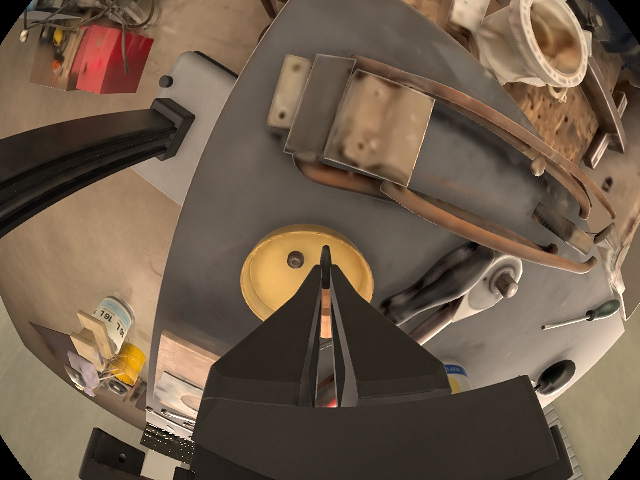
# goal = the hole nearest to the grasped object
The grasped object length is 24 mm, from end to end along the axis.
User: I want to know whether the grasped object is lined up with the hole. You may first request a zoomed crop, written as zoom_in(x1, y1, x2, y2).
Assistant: zoom_in(260, 220, 380, 340)
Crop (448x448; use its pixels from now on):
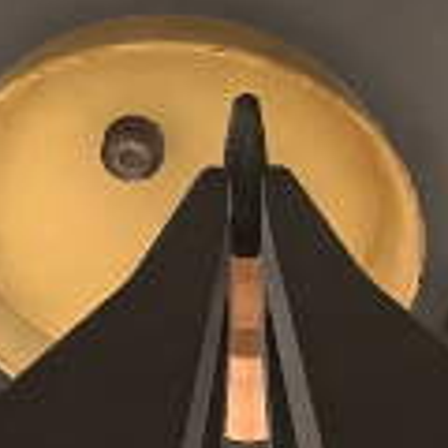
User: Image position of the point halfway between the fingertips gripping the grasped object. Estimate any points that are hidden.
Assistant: [245, 203]
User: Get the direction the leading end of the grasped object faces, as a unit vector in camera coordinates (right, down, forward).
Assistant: [0.02, 0.80, 0.60]
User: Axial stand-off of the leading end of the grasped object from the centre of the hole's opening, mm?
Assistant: 18.8 mm
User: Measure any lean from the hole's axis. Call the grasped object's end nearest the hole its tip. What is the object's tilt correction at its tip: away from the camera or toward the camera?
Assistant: The tip needs 5° away from the camera.
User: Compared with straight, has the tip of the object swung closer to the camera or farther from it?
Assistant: closer
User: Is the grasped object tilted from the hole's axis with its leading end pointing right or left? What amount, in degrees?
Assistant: 0 deg
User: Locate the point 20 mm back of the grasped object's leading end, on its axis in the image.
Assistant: [245, 126]
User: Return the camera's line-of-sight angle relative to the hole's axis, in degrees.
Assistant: 34 deg
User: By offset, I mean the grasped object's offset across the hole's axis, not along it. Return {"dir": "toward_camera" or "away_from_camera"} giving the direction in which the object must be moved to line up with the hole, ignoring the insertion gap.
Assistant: {"dir": "away_from_camera"}
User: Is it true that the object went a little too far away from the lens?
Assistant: No
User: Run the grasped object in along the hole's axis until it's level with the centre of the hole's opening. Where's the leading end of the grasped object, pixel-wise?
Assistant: [246, 327]
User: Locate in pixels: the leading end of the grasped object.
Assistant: [245, 247]
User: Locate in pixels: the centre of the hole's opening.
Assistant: [248, 304]
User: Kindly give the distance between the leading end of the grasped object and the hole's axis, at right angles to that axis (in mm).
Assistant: 3.9 mm
